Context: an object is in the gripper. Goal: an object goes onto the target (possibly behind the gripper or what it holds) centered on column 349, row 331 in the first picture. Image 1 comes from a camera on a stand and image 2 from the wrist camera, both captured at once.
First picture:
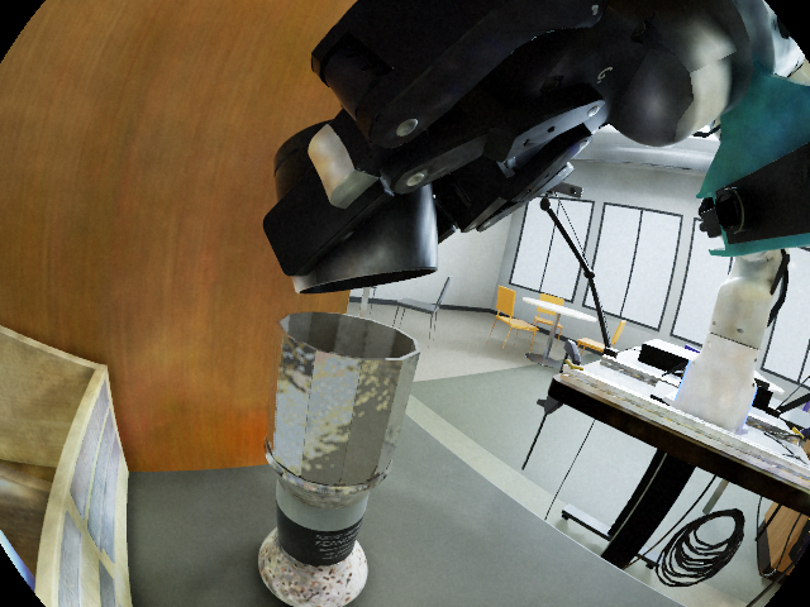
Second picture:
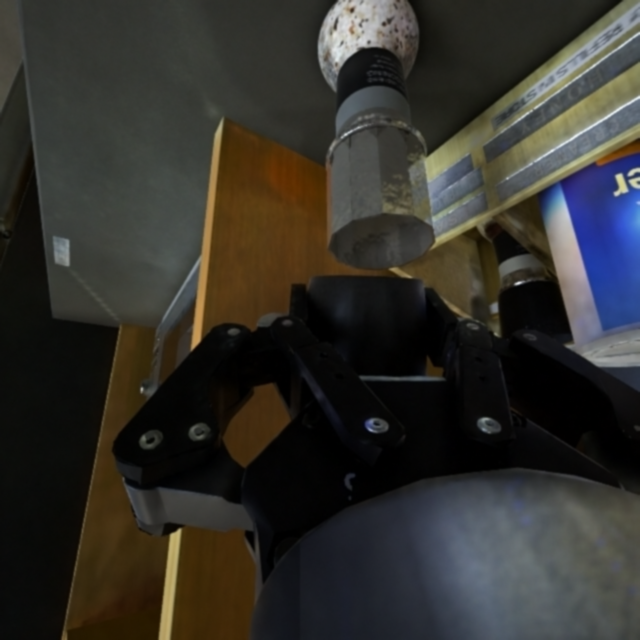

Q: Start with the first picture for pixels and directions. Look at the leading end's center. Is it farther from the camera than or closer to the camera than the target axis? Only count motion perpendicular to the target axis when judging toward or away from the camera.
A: farther

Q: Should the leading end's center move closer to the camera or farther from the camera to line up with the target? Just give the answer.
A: closer

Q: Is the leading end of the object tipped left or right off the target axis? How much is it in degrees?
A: right, 21°

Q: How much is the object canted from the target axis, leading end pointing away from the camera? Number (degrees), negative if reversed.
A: -13

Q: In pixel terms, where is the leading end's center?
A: [367, 283]

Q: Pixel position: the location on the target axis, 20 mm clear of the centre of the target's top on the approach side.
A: [360, 273]

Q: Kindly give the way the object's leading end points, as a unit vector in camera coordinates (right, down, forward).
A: [0.17, 0.99, 0.00]

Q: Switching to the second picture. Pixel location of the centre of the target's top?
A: [380, 246]

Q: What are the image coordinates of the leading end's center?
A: [365, 278]

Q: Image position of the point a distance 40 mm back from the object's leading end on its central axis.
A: [362, 364]

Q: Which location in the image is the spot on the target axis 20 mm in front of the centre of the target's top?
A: [384, 284]

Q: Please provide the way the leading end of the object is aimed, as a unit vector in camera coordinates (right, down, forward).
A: [0.03, -1.00, -0.08]

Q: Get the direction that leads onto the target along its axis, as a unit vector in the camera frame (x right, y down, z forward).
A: [-0.01, -0.94, 0.33]

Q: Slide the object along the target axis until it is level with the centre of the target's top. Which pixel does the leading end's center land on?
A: [363, 246]

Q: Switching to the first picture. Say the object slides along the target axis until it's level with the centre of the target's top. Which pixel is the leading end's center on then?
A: [359, 327]
